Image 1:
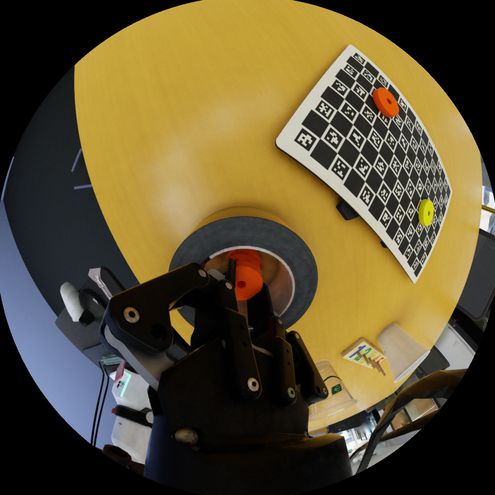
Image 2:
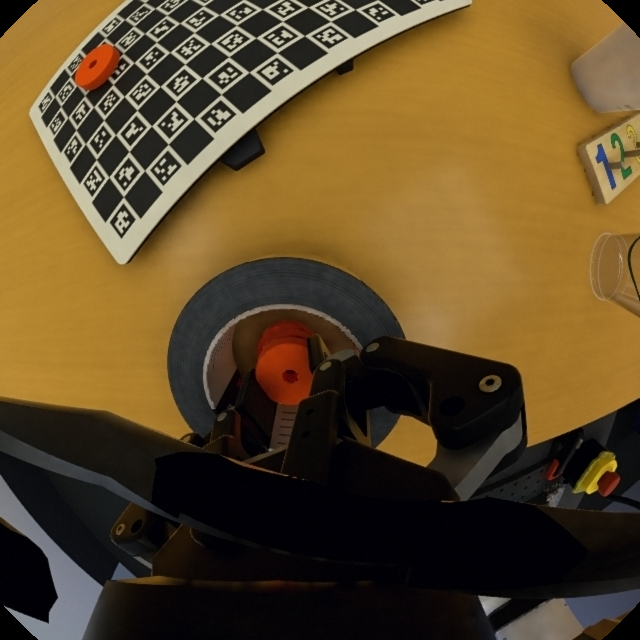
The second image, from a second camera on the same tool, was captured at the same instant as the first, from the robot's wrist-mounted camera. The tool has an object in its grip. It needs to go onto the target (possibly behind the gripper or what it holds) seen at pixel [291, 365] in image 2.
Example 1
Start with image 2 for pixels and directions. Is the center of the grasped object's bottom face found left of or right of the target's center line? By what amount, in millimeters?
0.0 mm
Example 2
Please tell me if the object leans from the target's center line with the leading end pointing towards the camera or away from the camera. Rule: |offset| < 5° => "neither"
neither
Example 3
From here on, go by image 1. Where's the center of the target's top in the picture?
(241, 276)
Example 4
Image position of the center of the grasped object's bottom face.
(241, 278)
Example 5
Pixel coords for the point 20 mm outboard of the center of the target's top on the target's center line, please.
(241, 289)
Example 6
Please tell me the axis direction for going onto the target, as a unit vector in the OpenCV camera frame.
[-0.05, -0.37, 0.93]
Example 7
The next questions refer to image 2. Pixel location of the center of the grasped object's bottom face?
(290, 367)
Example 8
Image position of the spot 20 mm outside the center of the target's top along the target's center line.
(288, 382)
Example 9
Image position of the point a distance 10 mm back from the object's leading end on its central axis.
(290, 376)
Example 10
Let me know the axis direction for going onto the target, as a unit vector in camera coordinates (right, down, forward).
[-0.03, -0.27, 0.96]
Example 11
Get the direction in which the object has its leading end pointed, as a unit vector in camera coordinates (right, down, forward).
[-0.08, -0.30, 0.95]
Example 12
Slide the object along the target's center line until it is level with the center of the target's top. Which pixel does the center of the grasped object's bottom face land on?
(290, 365)
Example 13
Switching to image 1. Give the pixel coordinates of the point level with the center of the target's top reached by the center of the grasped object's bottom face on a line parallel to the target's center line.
(241, 276)
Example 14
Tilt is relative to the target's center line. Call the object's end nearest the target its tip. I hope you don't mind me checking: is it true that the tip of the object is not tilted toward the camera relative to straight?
No
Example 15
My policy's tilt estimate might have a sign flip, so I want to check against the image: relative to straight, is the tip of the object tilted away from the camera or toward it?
The tip is tilted toward the camera.
